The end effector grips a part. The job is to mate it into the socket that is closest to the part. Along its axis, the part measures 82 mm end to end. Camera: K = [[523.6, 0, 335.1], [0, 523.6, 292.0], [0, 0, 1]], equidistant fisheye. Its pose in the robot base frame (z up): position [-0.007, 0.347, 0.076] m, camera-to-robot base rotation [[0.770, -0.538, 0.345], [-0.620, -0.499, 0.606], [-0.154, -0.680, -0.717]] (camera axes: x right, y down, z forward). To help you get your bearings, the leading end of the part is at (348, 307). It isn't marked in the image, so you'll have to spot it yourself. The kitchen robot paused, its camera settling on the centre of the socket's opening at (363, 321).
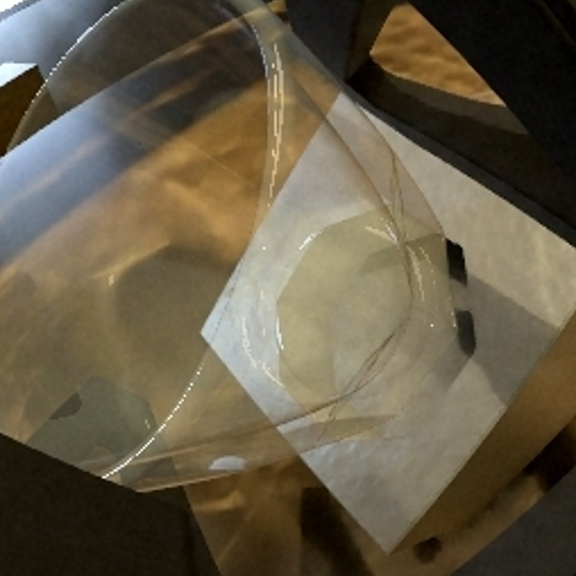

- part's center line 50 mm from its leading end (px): (214, 260)
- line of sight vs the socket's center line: 35.3°
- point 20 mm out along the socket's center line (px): (320, 309)
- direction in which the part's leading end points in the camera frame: [0.51, 0.19, 0.84]
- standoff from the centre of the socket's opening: 16.4 mm
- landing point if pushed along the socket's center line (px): (381, 317)
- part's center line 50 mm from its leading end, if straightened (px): (195, 260)
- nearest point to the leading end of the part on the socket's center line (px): (328, 312)
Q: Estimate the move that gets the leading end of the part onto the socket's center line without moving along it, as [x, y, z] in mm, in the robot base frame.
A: [-3.4, 4.6, -2.7]
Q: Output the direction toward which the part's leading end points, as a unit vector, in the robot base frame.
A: [0.58, 0.09, -0.81]
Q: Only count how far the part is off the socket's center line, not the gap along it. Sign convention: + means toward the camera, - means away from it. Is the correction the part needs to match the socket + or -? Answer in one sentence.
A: The correction is -.
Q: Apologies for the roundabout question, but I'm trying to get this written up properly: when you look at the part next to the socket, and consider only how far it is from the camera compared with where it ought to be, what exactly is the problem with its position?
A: It's too close to the camera
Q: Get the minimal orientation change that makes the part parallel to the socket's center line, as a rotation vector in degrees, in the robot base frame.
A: [-4, -3, -3]
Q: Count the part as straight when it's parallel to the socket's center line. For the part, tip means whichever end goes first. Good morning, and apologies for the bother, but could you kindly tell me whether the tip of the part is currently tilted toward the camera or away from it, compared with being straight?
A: Away
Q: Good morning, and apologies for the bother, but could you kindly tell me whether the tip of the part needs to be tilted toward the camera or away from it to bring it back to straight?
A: Toward
